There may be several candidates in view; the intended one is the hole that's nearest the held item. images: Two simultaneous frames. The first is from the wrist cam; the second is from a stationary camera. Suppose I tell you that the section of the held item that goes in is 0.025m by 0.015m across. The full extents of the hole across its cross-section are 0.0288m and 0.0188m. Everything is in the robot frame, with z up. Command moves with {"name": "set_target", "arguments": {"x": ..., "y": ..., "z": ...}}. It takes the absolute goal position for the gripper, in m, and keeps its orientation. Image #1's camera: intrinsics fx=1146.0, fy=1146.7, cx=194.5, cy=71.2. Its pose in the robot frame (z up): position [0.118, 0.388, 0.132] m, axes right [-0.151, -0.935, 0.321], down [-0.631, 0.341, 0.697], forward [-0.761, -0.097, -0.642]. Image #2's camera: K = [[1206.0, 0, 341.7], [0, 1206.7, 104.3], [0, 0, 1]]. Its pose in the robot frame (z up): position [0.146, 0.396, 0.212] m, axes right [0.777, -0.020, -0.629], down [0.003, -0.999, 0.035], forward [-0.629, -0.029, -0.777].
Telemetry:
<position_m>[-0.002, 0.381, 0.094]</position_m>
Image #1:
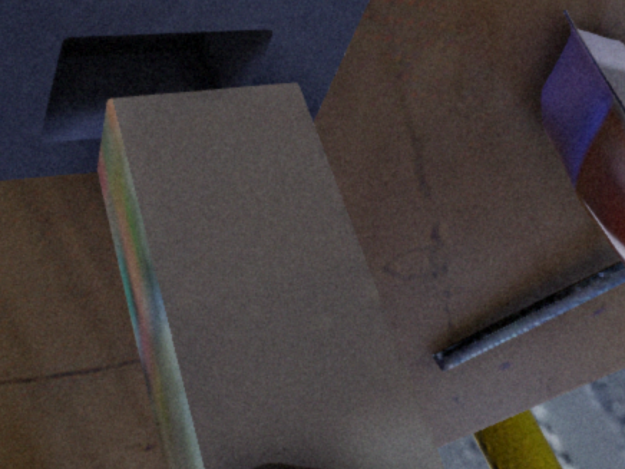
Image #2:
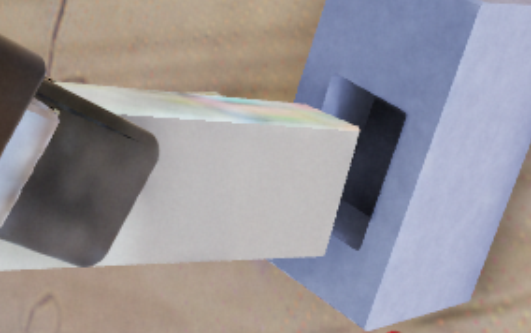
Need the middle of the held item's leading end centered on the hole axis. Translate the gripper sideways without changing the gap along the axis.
{"name": "set_target", "arguments": {"x": 0.000, "y": 0.384, "z": 0.094}}
